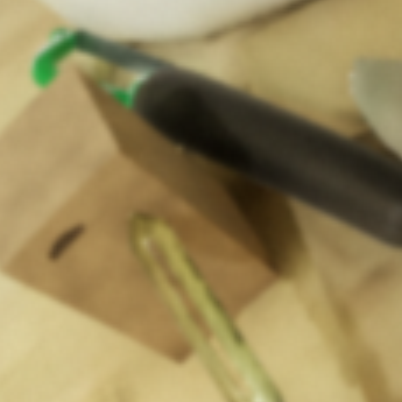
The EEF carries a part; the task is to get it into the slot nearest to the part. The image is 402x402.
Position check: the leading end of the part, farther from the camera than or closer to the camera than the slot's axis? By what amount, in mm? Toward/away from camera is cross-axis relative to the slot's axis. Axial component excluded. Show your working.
Leading end at [131, 213], slot at [64, 241]
Gap along the axis ≈ 3.5 mm
Pushed straight in, it lands at [126, 205]
Its miss has a component of 3.2 px closer to the camera
Scale that way ≈ 3.29 px/mm
Offset = 3.2 / 3.29 = 1.0 mm
Final answer: 1.0 mm closer

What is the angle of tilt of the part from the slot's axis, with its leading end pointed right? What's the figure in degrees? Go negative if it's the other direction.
-4

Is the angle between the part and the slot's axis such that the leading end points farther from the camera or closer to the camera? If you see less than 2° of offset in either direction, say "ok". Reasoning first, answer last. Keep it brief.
If it were straight, the part would be seen about 41° from end-on
It's seen about 52° from end-on
Its back end leans 52 - 41 = 11° farther from the camera, so its leading end points closer to the camera
Final answer: Closer

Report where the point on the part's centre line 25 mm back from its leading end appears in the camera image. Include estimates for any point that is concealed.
[182, 291]

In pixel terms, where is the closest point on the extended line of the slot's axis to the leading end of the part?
[68, 250]
